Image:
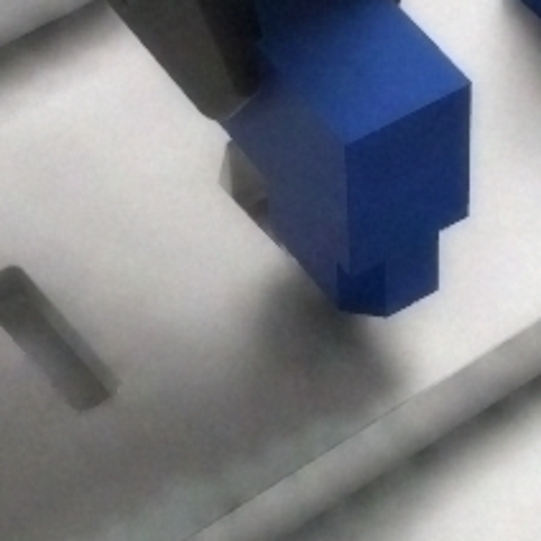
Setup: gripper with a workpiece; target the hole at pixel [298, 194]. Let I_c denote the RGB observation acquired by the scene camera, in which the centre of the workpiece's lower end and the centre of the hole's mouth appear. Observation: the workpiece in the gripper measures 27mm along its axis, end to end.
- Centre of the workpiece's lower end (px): [344, 248]
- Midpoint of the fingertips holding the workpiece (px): [313, 60]
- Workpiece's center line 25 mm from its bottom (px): [335, 47]
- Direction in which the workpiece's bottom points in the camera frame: [-0.06, 0.61, 0.79]
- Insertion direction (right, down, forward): [-0.06, 0.61, 0.79]

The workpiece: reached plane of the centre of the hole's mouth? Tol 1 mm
No
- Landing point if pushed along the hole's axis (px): [345, 290]

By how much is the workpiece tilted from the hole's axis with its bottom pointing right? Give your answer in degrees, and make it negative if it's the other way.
0

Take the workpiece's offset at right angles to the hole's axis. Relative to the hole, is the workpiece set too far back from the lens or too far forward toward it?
Too far forward toward the lens, 12 mm.

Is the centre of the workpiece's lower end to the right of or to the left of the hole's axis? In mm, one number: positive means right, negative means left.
4

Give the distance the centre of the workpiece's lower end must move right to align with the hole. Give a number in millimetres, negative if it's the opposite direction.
-4
